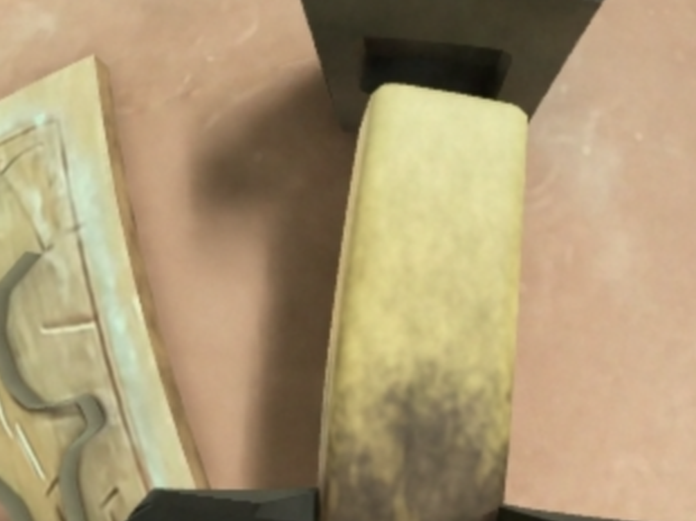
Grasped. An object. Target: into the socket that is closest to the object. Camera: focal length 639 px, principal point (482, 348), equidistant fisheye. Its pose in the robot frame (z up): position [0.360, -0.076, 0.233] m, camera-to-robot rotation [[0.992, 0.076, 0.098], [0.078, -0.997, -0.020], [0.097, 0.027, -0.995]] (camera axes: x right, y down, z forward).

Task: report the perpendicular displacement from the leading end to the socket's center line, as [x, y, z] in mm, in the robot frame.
[-3.4, 0.0, -0.5]
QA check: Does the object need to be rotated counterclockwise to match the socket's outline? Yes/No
Yes
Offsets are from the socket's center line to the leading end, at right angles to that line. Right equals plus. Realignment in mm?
-3.4 mm
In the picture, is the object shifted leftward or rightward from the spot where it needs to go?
It's shifted rightward.
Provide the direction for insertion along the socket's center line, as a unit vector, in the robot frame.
[0.00, 1.00, 0.00]
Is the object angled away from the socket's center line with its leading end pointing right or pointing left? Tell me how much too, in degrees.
Right, 1 degree
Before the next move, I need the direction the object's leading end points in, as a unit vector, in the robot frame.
[0.01, 1.00, -0.02]
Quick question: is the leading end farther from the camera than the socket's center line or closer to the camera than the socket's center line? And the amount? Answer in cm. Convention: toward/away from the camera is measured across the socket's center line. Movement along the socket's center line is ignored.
Closer, 0.06 cm
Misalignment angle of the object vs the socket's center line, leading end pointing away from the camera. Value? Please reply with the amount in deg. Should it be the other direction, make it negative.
1
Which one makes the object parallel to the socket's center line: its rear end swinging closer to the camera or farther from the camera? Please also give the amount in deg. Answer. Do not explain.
Farther, 1 degree
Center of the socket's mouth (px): (429, 73)
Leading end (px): (438, 115)
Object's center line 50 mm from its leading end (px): (418, 313)
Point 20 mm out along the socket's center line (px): (422, 146)
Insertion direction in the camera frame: [0.08, -1.00, -0.02]
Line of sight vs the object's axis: 70 degrees
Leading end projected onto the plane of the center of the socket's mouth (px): (443, 74)
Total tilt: 1 degree
